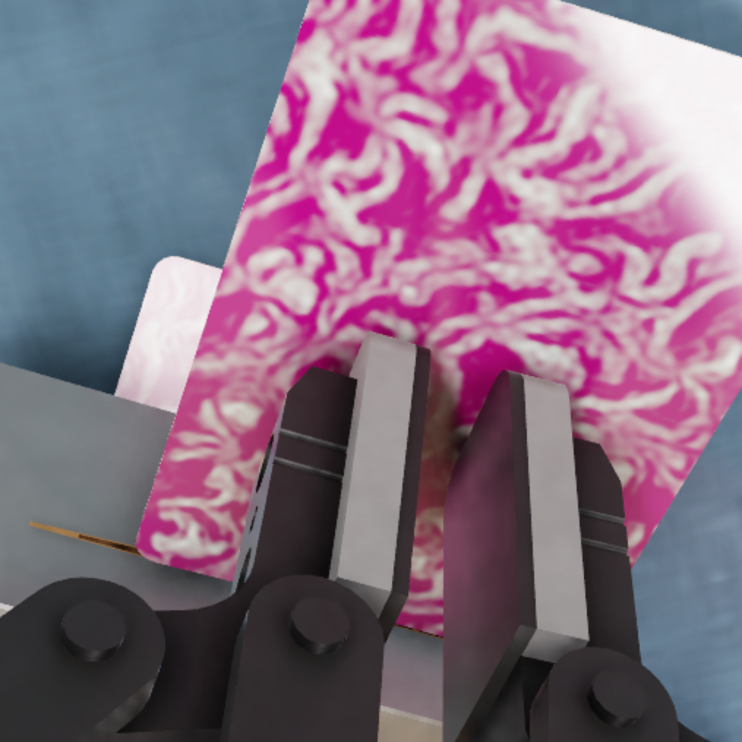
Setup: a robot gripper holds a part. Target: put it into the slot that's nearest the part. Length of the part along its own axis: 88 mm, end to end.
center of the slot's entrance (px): [302, 593]
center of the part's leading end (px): [353, 613]
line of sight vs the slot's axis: 43°
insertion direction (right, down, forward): [-0.31, 0.74, 0.60]
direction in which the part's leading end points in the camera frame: [-0.30, 0.73, 0.61]
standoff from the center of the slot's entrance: 0.26 cm
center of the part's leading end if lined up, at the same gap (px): [308, 580]
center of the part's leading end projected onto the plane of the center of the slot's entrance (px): [347, 626]
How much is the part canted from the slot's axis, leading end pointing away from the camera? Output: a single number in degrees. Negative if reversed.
1
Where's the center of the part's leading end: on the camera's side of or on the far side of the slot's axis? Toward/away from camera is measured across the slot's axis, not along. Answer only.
camera's side
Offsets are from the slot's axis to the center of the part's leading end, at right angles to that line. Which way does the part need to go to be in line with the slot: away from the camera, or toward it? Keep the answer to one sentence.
It needs to go away from the camera.
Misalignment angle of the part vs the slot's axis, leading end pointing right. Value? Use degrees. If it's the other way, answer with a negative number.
0
